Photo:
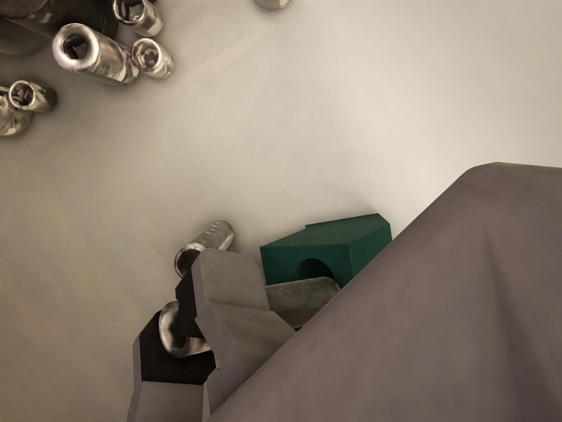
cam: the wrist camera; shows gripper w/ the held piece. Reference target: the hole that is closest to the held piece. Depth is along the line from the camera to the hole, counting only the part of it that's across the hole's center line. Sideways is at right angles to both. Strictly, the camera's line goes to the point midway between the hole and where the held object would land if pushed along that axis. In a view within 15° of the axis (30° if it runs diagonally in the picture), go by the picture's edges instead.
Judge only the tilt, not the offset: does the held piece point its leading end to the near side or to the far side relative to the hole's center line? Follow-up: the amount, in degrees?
Near side, 2°
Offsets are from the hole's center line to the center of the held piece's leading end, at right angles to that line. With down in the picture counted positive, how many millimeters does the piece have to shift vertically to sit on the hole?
-6.9 mm
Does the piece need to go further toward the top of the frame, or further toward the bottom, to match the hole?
Further toward the top
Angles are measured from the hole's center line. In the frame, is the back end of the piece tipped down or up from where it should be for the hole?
up
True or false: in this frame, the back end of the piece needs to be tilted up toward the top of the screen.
False
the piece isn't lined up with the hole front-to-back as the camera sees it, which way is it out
forward, toward the camera
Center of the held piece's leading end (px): [327, 297]
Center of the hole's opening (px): [314, 281]
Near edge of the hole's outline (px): [331, 271]
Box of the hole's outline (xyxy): [294, 258, 335, 305]
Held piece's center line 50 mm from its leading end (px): [214, 321]
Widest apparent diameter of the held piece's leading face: 43 px
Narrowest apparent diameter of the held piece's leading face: 32 px
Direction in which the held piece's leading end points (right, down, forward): [0.69, -0.02, 0.72]
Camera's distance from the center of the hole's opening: 19.4 cm
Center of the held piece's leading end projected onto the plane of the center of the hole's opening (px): [331, 295]
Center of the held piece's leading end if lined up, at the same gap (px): [310, 284]
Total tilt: 12°
